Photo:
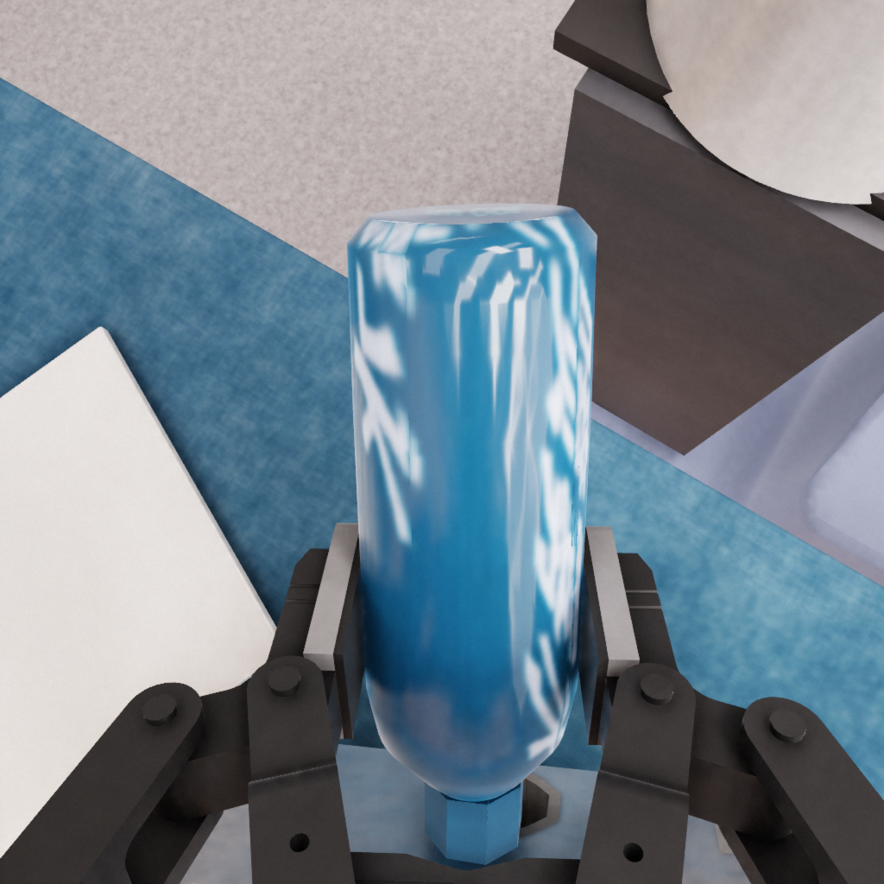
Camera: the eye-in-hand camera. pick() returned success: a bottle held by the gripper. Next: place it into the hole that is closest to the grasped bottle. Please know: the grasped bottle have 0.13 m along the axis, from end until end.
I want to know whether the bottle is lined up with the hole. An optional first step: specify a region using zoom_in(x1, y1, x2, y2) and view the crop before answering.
zoom_in(100, 364, 620, 884)
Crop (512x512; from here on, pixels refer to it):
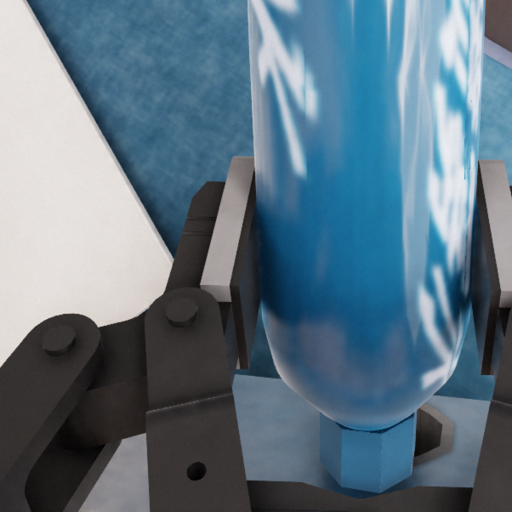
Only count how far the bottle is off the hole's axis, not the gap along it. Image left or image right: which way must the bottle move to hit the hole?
Image right
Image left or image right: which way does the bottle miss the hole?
Image left
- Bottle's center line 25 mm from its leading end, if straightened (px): (369, 348)
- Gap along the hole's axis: 3.4 mm
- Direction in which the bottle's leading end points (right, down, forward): [0.01, 0.94, 0.35]
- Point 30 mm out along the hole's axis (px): (397, 311)
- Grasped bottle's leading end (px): (368, 454)
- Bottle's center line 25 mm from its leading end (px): (368, 362)
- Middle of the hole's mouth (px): (395, 429)
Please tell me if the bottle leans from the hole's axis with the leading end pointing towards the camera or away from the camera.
Away
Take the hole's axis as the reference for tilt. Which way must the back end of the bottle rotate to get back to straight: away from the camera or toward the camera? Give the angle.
Away from the camera, 12°
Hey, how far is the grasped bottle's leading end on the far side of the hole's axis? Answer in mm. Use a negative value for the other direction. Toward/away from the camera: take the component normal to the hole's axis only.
-15.4
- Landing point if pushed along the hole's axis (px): (368, 468)
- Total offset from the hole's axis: 16.7 mm
